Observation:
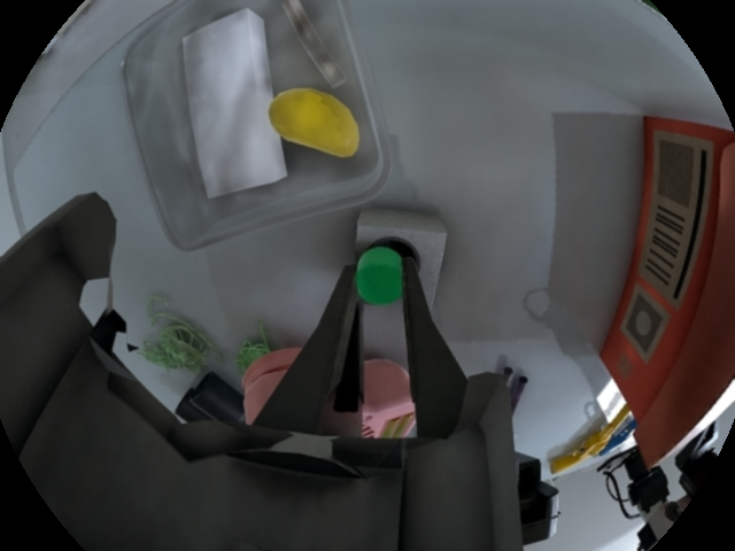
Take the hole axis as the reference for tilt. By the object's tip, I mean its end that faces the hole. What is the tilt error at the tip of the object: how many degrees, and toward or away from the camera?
6.6° toward the camera
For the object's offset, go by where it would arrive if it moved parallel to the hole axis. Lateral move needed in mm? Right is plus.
5 mm
